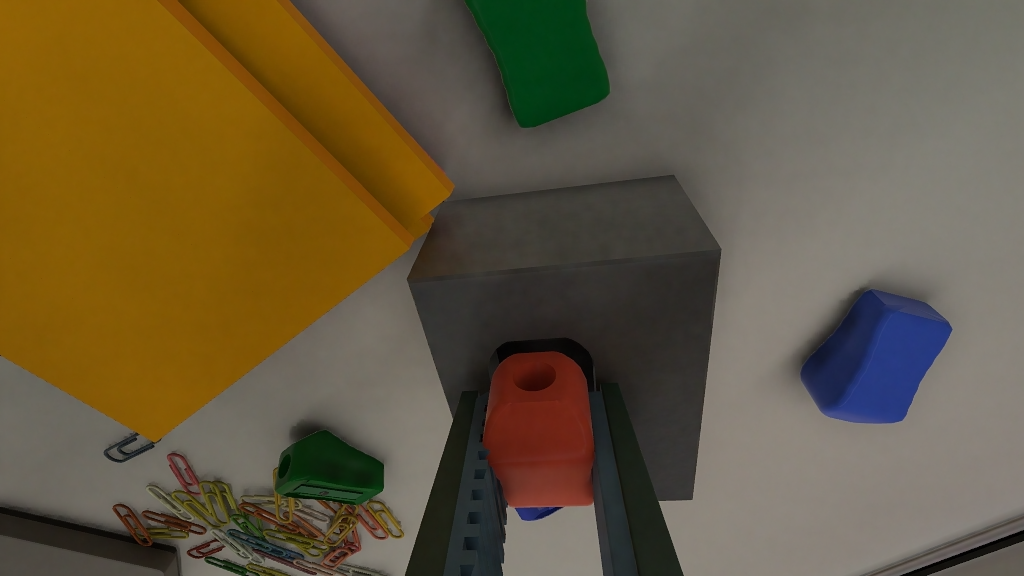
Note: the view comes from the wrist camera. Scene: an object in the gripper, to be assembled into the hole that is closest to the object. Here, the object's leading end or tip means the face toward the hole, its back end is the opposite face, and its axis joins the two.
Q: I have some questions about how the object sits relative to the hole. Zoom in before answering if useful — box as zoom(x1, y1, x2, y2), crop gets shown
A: zoom(360, 266, 670, 576)
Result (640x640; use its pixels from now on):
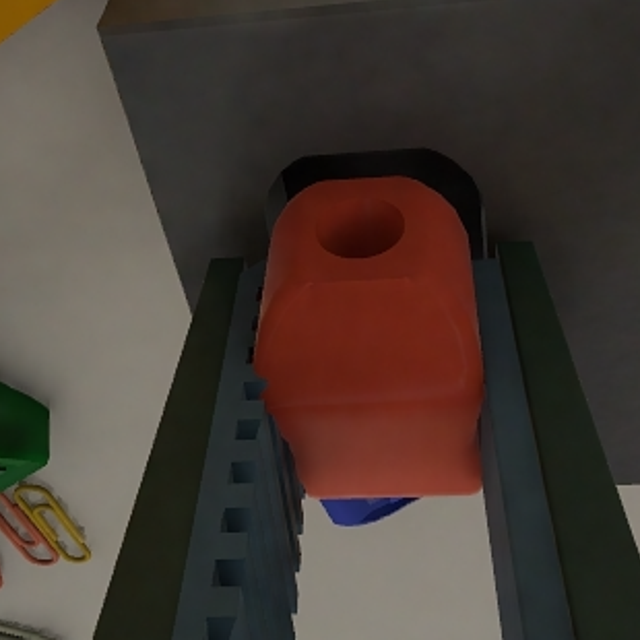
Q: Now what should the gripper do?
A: Tilt the object's back end 3.3° away from the viewer, pivoting on its leading end. Then push it straight in.
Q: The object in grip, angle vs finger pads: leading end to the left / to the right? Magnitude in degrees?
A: Right, 1.2°
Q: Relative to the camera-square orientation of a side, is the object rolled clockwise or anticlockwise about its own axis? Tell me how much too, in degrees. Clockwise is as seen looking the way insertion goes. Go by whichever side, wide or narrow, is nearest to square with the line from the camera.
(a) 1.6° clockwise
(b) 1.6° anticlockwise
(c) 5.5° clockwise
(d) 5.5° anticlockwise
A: d
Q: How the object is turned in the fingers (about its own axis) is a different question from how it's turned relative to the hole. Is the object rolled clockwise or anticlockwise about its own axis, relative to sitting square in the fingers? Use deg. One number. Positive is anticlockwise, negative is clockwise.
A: 0.9
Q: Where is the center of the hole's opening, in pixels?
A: [384, 285]
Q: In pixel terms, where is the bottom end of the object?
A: [378, 309]
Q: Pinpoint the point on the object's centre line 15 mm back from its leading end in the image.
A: [377, 434]
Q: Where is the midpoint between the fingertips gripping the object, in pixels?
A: [378, 348]
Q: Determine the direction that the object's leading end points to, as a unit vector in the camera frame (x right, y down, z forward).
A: [0.06, -0.51, 0.86]
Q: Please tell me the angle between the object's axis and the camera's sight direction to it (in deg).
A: 46.3°
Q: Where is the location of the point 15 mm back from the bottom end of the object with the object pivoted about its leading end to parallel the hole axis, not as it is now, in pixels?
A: [376, 439]
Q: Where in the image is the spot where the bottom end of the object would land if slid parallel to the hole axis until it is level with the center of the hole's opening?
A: [378, 288]
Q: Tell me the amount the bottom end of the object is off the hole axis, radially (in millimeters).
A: 0.8 mm
